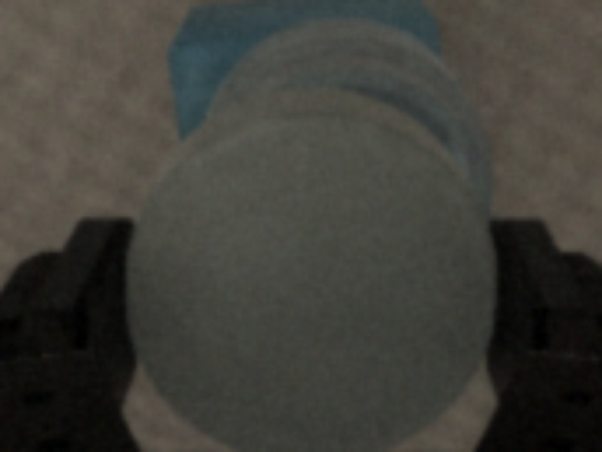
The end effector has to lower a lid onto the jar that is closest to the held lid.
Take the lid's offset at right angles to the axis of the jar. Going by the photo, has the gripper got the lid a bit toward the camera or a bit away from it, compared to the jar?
A bit away from the camera, 1.9 mm.
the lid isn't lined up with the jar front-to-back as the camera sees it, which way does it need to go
forward, toward the camera
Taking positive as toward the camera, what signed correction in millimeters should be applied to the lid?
+1.9 mm
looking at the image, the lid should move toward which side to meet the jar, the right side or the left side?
the right side
